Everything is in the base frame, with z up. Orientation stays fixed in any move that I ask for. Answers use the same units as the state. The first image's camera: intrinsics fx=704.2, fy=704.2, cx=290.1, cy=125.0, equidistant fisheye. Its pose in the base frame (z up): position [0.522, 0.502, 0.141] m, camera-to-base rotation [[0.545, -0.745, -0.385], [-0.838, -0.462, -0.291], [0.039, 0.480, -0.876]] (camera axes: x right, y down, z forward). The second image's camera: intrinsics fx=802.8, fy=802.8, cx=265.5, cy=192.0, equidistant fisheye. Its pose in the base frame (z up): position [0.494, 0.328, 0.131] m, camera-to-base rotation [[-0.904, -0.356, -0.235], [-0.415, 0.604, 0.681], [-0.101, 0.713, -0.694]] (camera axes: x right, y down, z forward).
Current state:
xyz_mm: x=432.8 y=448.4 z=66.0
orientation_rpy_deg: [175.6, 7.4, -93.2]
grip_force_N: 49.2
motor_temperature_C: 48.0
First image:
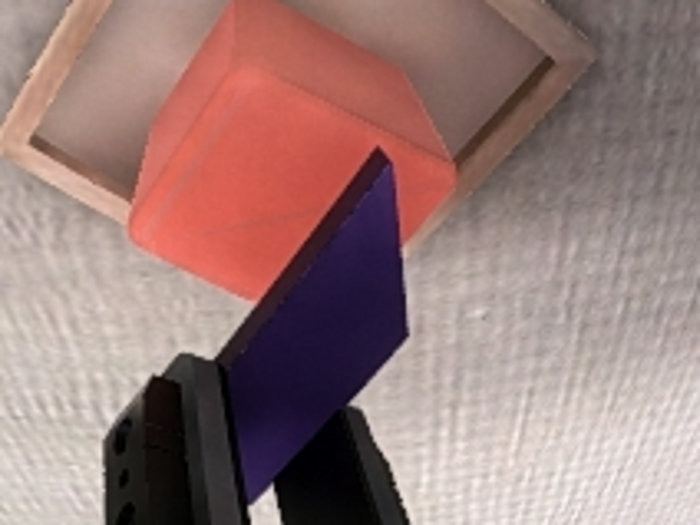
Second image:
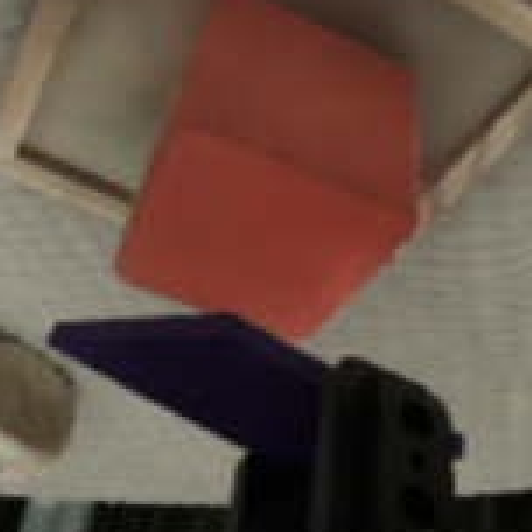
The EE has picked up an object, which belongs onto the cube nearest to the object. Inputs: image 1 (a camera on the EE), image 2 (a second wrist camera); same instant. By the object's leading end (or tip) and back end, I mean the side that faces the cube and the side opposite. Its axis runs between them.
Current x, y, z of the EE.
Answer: x=432.8 y=448.4 z=66.0

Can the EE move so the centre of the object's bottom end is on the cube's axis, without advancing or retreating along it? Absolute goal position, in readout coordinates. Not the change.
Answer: x=437.1 y=452.1 z=66.0

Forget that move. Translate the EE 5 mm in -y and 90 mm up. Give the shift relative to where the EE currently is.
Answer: x=0.0 y=-5.0 z=90.0
